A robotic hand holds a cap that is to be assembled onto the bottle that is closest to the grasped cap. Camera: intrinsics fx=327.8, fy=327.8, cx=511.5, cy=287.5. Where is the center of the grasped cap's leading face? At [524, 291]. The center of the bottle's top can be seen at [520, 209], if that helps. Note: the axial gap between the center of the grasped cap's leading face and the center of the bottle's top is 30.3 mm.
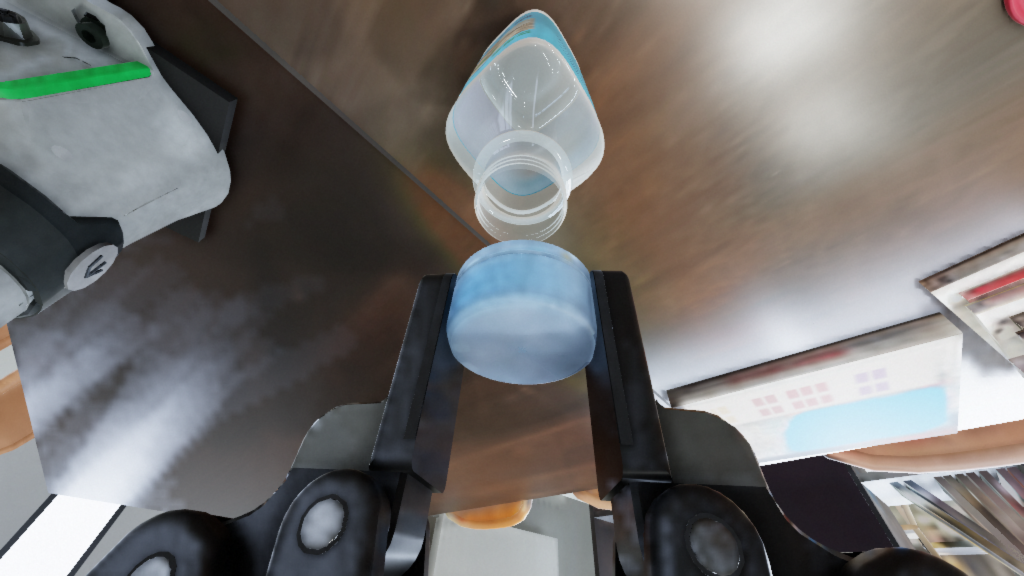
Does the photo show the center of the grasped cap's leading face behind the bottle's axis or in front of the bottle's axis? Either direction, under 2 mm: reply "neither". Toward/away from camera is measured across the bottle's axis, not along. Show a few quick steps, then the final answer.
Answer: Leading end at [524, 291], bottle at [520, 209]
Gap along the axis ≈ 30.3 mm
Pushed straight on, it lands at [527, 217]
Its miss has a component of 7.6 px away from the viewer
Scale that way ≈ 2.96 px/mm
Offset = 7.6 / 2.96 = 2.6 mm
So: behind
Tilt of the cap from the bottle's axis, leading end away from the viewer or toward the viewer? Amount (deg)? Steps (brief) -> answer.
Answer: If it were straight, the cap would be seen about 46° from end-on
It's seen about 47° from end-on
Its tail end leans 47 - 46 = 1° away from the viewer, so its leading end points toward the viewer
So: toward, 1 deg
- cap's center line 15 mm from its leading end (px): [521, 347]
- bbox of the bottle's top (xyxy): [474, 165, 567, 246]
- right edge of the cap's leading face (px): [591, 296]
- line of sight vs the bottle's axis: 32 deg
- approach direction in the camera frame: [0.06, -0.71, 0.70]
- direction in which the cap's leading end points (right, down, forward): [0.06, -0.72, 0.69]
